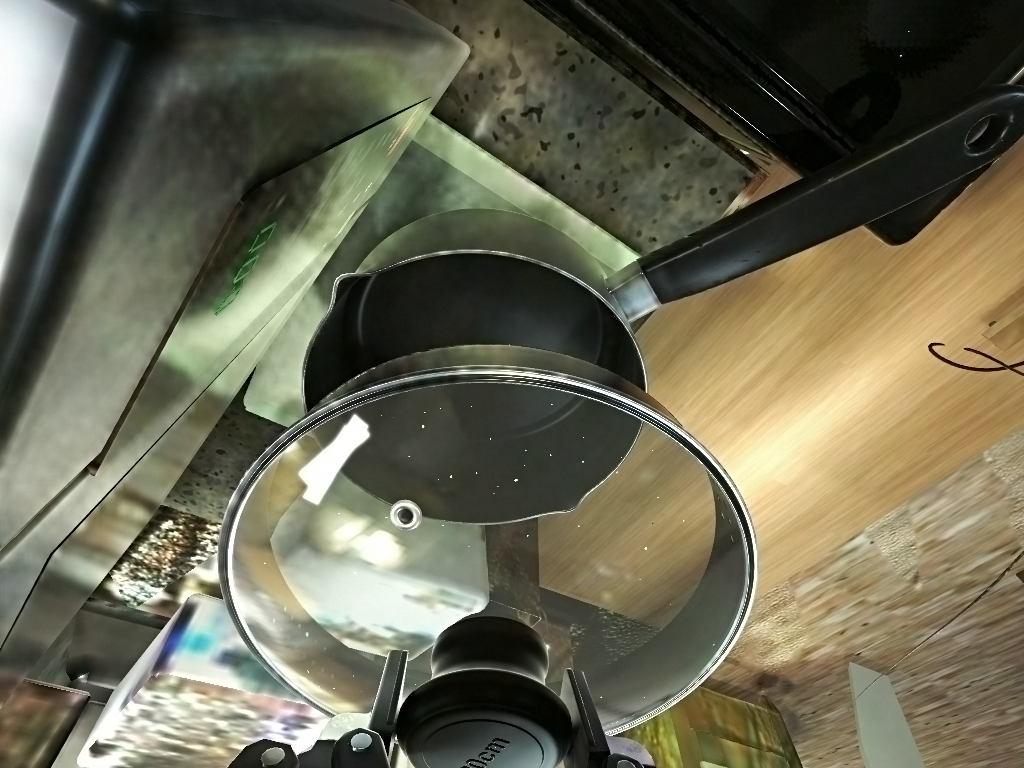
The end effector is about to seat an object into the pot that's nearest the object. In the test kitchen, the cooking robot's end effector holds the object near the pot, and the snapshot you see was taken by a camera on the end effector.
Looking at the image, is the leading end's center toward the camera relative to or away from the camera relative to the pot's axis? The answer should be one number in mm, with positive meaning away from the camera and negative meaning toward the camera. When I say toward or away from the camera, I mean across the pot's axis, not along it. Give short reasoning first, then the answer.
Leading end at (493, 549), pot at (478, 413)
Gap along the axis ≈ 95.7 mm
Pushed straight in, it lands at (497, 414)
Its miss has a component of 0.2 px away from the camera
Scale that way ≈ 1.29 px/mm
Offset = 0.2 / 1.29 = 0.2 mm
Answer: +0.2

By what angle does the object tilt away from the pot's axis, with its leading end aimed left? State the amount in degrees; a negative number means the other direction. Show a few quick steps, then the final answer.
Leading end at (493, 549)
50 mm back along its center line: (489, 654)
If it were straight, that would be at (490, 666)
The difference has a component of 1.5 px left
At about 2.79 px/mm, that's 1.5 / 2.79 = 0.5 mm
Its tail end leans asin(0.5 / 50) = 1° that way, so its leading end points right
Answer: -1

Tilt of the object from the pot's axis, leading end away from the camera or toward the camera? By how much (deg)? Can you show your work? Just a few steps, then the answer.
Leading end at (493, 549)
50 mm back along its center line: (489, 654)
If it were straight, that would be at (490, 666)
The difference has a component of 10.5 px toward the camera
At about 1.37 px/mm, that's 10.5 / 1.37 = 7.7 mm
Its tail end leans asin(7.7 / 50) = 9° that way, so its leading end points away from the camera
Answer: away, 9°

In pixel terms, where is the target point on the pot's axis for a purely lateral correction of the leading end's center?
(467, 548)
